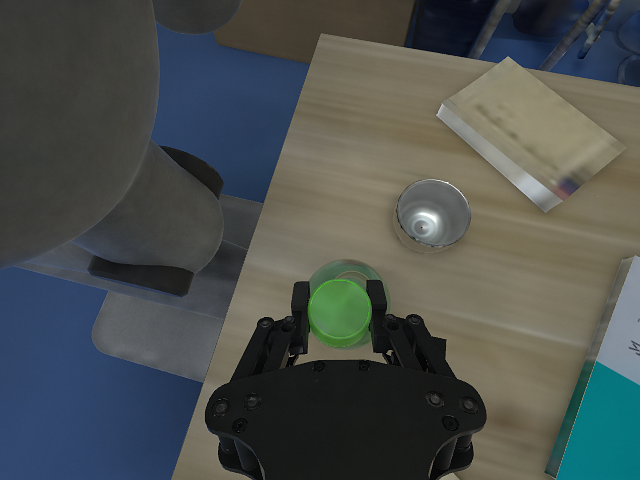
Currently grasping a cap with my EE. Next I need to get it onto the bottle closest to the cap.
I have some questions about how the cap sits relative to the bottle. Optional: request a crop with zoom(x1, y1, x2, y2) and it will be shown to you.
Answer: zoom(250, 250, 420, 420)
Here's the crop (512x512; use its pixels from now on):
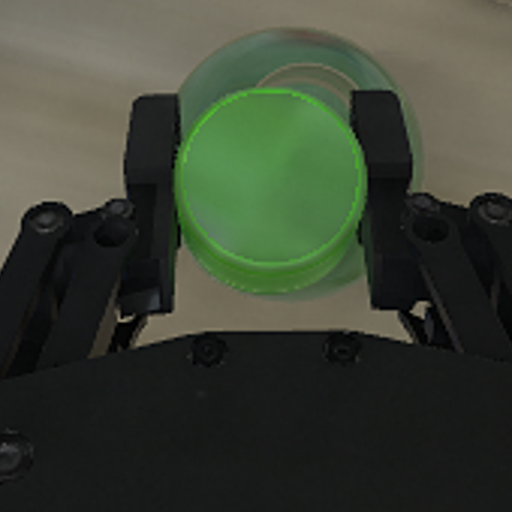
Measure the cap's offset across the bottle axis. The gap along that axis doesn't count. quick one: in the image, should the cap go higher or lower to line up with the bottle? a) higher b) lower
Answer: a
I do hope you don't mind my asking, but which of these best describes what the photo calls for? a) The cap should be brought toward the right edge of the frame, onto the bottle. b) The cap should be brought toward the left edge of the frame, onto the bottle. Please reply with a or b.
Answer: a
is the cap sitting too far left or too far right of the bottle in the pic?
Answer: too far left
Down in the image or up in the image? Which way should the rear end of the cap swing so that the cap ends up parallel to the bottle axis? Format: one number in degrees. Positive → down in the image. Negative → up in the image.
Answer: 9
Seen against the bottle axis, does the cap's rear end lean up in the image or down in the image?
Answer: up
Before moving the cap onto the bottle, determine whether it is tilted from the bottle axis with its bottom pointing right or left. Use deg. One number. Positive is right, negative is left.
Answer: 1
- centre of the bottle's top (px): [307, 127]
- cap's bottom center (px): [267, 201]
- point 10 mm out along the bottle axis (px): [310, 118]
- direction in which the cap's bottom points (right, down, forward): [0.05, 0.45, 0.89]
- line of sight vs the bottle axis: 9°
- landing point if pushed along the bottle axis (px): [266, 210]
